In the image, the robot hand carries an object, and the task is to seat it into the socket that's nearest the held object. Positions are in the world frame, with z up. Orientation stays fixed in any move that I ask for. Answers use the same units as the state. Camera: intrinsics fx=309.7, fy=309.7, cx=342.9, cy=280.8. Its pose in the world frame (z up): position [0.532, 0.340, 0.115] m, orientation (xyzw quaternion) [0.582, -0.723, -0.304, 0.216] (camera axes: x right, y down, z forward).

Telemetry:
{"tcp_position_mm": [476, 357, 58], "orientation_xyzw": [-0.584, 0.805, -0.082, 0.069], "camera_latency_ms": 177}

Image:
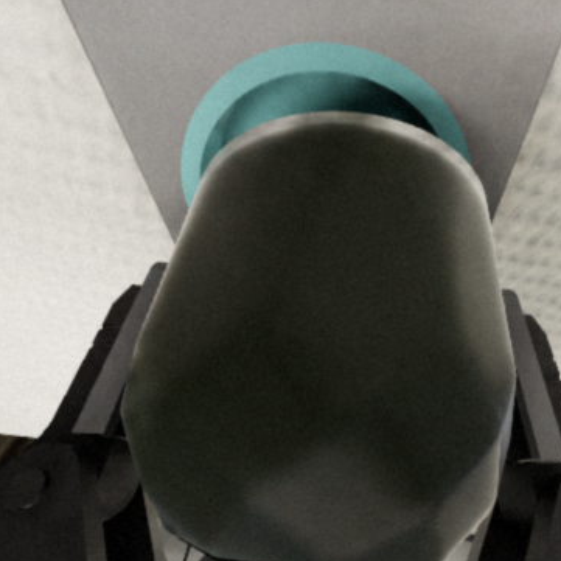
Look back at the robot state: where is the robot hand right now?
[476, 357, 58]
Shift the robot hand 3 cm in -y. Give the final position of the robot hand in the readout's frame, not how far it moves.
[476, 327, 58]
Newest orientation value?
[-0.584, 0.805, -0.082, 0.069]
